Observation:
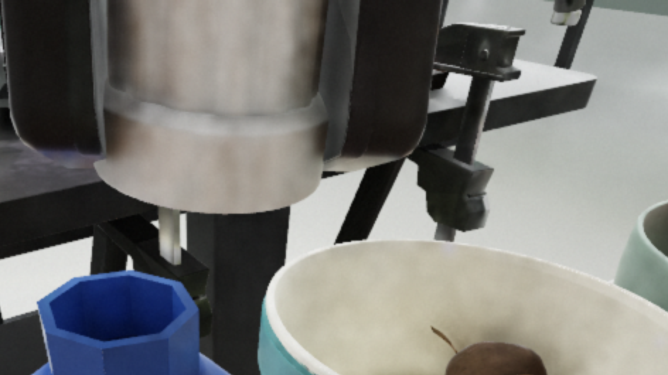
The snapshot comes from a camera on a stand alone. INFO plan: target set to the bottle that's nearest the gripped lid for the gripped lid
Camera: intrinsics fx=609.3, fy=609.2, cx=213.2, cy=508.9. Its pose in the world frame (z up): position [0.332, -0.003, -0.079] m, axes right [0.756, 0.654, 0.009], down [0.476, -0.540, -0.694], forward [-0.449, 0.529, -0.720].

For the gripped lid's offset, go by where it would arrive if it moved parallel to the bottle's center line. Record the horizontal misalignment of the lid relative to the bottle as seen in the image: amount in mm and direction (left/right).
11.1 mm right

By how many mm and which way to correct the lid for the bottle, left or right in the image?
11.1 mm left

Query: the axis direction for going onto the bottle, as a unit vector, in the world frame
[0.00, 0.00, -1.00]

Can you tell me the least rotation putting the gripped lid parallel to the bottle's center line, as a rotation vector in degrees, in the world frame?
[2, -3, 0]

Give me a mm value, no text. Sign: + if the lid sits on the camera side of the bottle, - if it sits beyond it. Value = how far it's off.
-2.4

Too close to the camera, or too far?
Too far.

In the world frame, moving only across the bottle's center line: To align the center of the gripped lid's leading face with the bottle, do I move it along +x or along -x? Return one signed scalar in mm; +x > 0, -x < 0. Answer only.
-6.0

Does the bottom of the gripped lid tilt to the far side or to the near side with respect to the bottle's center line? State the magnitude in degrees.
1° to the far side

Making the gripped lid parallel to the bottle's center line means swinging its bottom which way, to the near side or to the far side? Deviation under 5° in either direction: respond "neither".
neither

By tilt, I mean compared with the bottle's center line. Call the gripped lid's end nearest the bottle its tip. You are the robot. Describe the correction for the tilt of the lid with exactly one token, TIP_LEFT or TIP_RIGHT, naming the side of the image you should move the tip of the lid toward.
TIP_RIGHT

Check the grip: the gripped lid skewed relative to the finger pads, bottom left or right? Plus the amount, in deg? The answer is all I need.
2° left
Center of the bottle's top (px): (117, 304)
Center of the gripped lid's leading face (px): (207, 169)
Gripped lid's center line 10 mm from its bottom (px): (214, 57)
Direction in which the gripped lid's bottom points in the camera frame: [-0.07, 0.68, 0.73]
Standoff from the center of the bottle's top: 14.0 mm
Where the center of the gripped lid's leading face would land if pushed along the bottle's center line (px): (207, 292)
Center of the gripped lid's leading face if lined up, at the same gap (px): (103, 179)
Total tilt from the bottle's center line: 4°
